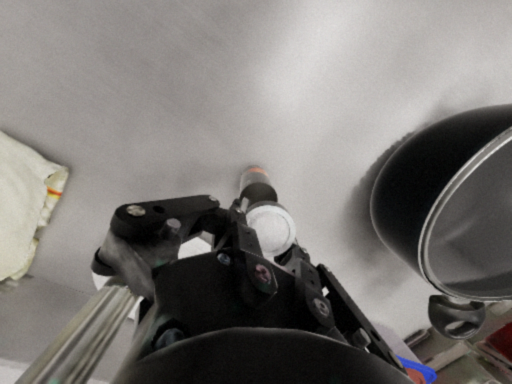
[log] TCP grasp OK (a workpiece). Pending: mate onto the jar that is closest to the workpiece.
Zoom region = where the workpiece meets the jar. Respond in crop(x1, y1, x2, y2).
crop(220, 160, 320, 260)
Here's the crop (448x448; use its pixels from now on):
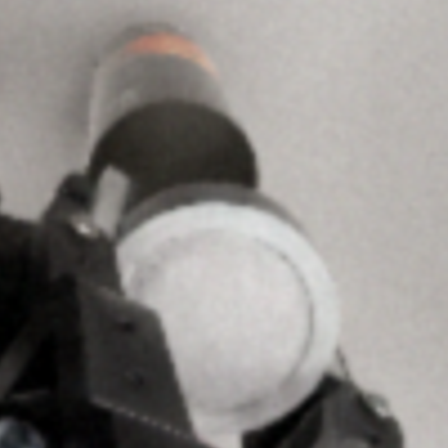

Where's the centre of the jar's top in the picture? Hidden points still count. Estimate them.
(172, 183)

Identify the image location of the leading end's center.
(208, 292)

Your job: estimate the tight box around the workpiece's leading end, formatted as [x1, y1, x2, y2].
[95, 182, 323, 394]

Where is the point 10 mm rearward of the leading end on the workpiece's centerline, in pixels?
(212, 317)

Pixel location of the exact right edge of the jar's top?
(259, 166)

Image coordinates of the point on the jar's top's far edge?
(188, 259)

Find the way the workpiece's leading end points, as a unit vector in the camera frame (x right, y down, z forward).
[0.01, -0.22, 0.97]

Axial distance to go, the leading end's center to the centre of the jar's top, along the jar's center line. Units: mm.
Unclear at this size: probably 34 to 53 mm. A closer look would help.

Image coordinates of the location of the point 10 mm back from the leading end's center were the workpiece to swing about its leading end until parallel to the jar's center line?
(216, 324)

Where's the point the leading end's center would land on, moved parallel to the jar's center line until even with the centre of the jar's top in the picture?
(186, 189)

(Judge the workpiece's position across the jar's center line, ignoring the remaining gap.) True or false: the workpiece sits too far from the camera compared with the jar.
True

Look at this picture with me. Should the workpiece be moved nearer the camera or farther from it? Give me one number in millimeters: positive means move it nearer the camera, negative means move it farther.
+2.1 mm
